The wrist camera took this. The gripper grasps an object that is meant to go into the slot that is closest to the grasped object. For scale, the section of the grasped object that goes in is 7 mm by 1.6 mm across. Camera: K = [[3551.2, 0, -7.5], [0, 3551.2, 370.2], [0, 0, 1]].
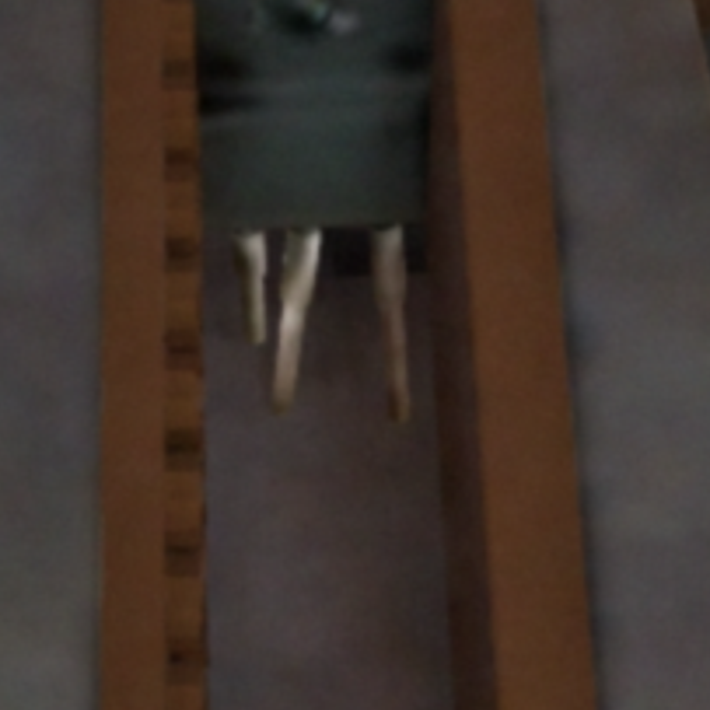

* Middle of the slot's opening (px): [397, 251]
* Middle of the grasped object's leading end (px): [341, 415]
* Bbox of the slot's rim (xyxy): [310, 223, 484, 277]
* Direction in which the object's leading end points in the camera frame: [0.15, 0.58, 0.80]
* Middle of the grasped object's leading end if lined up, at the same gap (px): [394, 229]
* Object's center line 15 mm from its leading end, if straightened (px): [307, 227]
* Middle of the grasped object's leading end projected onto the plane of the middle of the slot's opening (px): [344, 436]
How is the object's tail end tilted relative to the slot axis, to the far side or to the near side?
Far side
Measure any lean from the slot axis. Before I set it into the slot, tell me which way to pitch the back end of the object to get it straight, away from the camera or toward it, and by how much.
Toward the camera by 4°
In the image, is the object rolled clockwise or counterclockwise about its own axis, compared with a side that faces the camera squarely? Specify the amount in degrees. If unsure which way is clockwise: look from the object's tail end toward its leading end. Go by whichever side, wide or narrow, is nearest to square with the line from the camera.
6 degrees clockwise
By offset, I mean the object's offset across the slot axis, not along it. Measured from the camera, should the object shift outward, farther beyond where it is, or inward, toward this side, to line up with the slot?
Outward
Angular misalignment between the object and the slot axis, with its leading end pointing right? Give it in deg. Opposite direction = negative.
-2
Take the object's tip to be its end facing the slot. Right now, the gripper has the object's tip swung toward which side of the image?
Left
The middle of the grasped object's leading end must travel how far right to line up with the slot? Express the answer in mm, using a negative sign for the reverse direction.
+3.6
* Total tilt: 4 degrees
